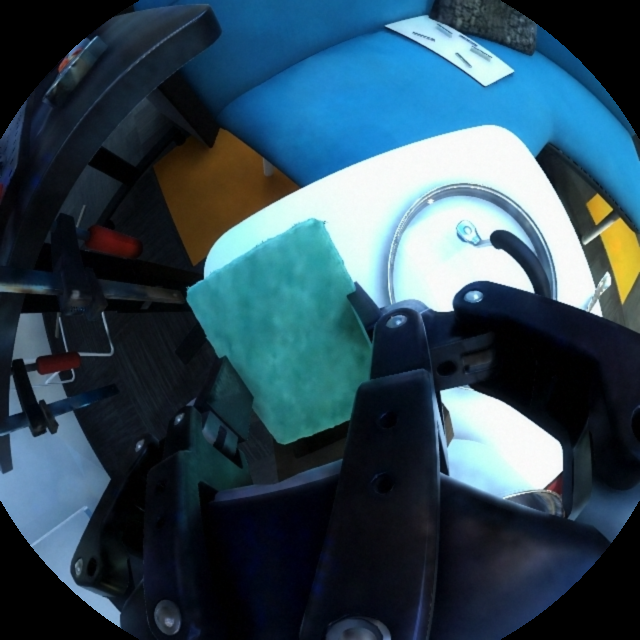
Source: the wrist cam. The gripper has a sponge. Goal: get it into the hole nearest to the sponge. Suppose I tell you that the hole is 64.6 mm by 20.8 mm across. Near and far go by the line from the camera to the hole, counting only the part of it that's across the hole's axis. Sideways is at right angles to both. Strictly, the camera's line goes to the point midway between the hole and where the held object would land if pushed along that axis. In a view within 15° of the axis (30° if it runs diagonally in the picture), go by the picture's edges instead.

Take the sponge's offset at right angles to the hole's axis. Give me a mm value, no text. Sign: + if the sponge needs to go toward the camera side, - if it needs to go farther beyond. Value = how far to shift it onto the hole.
-4.0
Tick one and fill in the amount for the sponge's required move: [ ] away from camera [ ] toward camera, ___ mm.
Away from camera, 4.0 mm
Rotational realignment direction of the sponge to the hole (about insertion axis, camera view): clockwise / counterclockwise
counterclockwise
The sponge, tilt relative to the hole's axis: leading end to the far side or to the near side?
Near side
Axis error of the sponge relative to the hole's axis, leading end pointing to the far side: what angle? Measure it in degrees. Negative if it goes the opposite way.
-17
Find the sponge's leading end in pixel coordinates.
[339, 416]
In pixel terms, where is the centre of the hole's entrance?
[344, 419]
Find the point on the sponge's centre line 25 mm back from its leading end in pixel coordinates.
[315, 374]
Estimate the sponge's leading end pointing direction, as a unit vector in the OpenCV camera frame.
[0.45, 0.87, 0.22]
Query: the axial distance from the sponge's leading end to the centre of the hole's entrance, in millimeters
10.0
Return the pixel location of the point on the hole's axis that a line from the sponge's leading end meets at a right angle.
[335, 411]
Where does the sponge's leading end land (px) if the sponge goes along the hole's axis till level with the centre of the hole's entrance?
[348, 425]
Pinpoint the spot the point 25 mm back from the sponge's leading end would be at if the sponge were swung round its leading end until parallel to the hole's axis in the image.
[312, 389]
